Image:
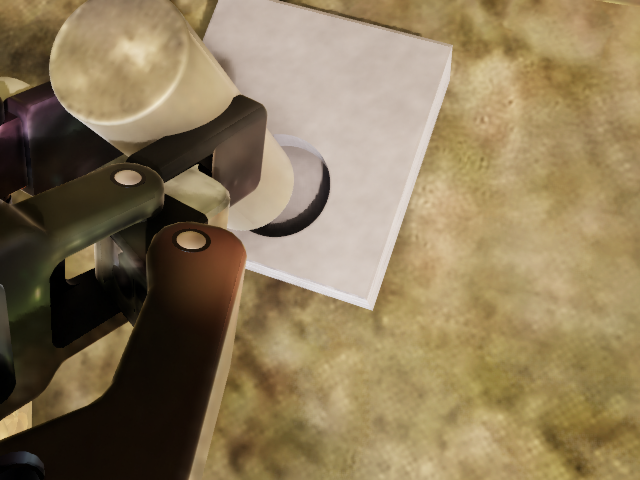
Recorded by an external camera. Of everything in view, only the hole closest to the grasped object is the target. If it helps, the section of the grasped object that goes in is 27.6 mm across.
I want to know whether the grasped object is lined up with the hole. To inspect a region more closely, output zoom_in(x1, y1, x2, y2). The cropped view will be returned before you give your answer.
zoom_in(120, 10, 430, 320)
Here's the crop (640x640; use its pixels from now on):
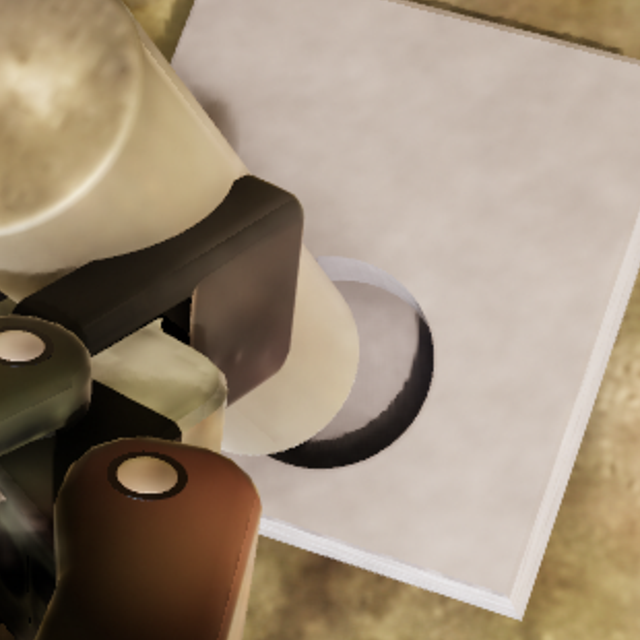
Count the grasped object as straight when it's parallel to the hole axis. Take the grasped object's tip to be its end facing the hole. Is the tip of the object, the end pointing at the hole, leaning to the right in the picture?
Yes
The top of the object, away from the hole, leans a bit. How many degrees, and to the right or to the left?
5° to the left
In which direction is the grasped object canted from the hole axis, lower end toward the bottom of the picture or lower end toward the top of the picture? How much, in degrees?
down, 2 degrees
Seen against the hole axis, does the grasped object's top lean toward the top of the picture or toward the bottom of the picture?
up
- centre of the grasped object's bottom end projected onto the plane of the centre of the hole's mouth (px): (268, 366)
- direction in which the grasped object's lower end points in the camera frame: [0.21, 0.23, 0.95]
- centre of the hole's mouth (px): (324, 361)
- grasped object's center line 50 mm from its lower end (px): (115, 213)
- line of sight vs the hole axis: 19 degrees
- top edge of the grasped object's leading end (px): (264, 261)
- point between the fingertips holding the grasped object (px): (165, 215)
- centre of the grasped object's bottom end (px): (261, 358)
